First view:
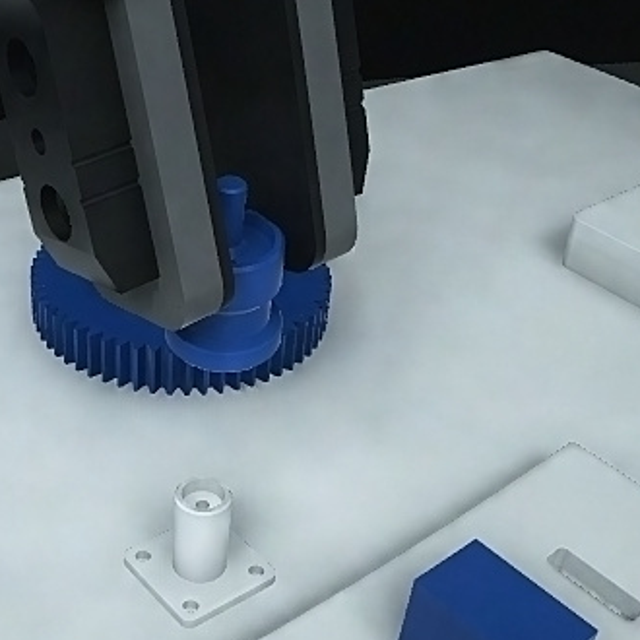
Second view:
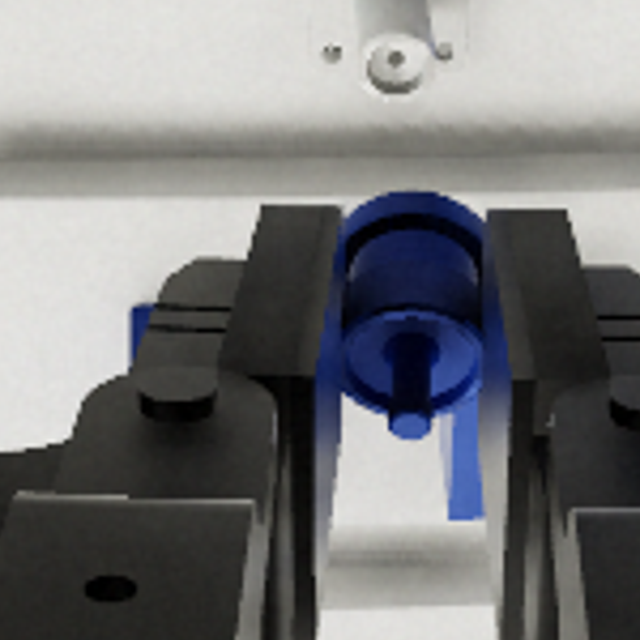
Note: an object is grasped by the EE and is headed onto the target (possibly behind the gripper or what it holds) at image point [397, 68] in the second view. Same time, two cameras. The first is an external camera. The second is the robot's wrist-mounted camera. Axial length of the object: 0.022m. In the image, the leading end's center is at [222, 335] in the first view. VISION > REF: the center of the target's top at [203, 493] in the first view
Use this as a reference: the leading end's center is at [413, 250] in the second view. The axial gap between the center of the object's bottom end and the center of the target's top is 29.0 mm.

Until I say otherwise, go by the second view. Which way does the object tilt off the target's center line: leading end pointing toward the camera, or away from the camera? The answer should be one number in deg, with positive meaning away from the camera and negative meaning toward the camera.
-4.4

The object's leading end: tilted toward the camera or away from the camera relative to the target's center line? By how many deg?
toward, 4.4°

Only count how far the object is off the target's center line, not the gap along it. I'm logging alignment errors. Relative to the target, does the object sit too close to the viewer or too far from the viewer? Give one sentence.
It sits too far from the viewer.

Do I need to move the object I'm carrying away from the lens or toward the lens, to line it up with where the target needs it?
I need to move it toward the lens.

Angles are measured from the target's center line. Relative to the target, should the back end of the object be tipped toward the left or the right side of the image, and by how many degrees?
Toward the right side, 5.0 degrees
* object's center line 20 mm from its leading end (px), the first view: [230, 201]
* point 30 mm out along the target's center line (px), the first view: [212, 318]
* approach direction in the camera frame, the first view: [-0.04, 0.86, 0.51]
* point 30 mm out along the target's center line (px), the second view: [417, 233]
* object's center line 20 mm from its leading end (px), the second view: [410, 406]
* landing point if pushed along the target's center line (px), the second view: [394, 90]
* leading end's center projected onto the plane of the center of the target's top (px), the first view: [212, 504]
